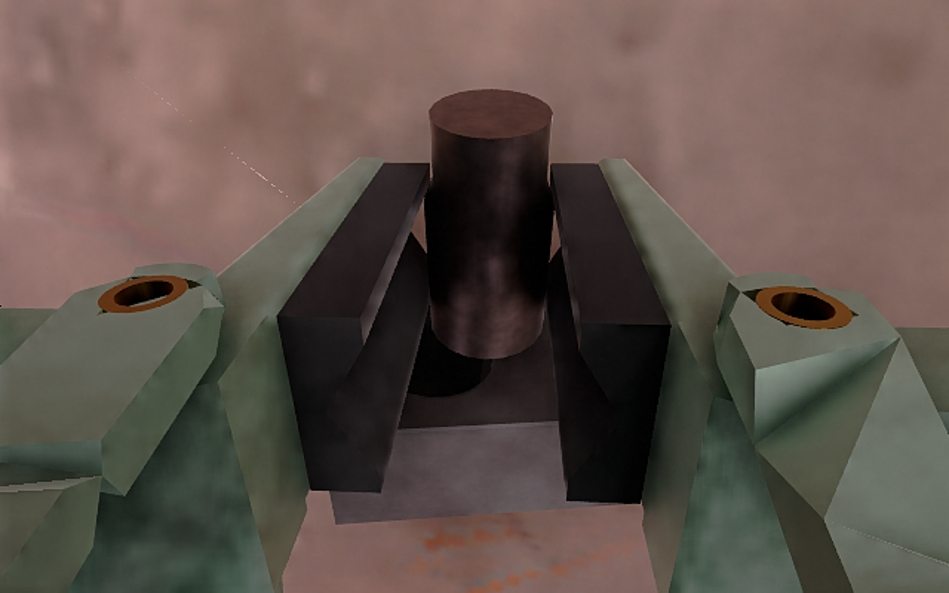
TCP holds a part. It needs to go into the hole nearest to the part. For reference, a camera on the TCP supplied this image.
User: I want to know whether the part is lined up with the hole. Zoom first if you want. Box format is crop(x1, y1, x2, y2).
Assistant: crop(240, 0, 710, 470)
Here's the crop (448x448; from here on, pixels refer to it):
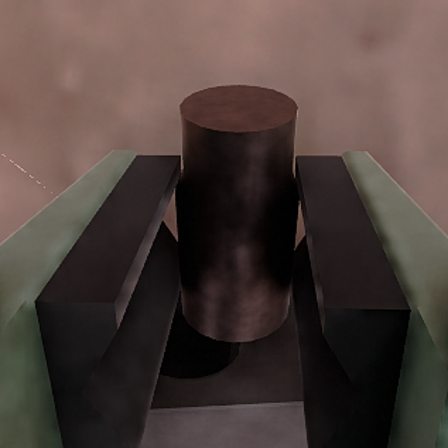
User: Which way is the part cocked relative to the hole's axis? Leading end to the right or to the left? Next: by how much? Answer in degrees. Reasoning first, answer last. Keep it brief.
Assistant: Leading end at (235, 303)
30 mm back along its center line: (237, 157)
If it were straight, that would be at (251, 163)
The difference has a component of 13.8 px to the left
At about 6.6 px/mm, that's 13.8 / 6.6 = 2.1 mm
Its back end leans asin(2.1 / 30) = 4° that way, so its leading end points to the right
Answer: right, 4°
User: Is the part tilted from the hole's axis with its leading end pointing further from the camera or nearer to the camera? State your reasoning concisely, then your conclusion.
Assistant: Leading end at (235, 303)
30 mm back along its center line: (237, 157)
If it were straight, that would be at (251, 163)
The difference has a component of 5.6 px further from the camera
At about 3.43 px/mm, that's 5.6 / 3.43 = 1.6 mm
Its back end leans asin(1.6 / 30) = 3° that way, so its leading end points nearer to the camera
Answer: nearer
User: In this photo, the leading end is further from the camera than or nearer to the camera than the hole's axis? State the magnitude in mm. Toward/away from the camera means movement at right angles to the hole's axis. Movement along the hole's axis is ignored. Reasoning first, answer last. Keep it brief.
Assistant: Leading end at (235, 303), hole at (186, 331)
Gap along the axis ≈ 9.0 mm
Pushed straight in, it lands at (231, 336)
Its miss has a component of 1.6 px nearer to the camera
Scale that way ≈ 3.78 px/mm
Offset = 1.6 / 3.78 = 0.4 mm
Answer: nearer, 0.4 mm
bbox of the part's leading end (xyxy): [181, 270, 288, 342]
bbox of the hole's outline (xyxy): [126, 290, 245, 378]
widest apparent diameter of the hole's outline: 118 px
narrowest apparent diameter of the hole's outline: 88 px
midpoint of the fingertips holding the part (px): (237, 218)
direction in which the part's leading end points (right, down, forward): [0.00, 0.77, 0.64]
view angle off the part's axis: 48°
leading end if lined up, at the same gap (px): (187, 298)
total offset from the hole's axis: 9.0 mm
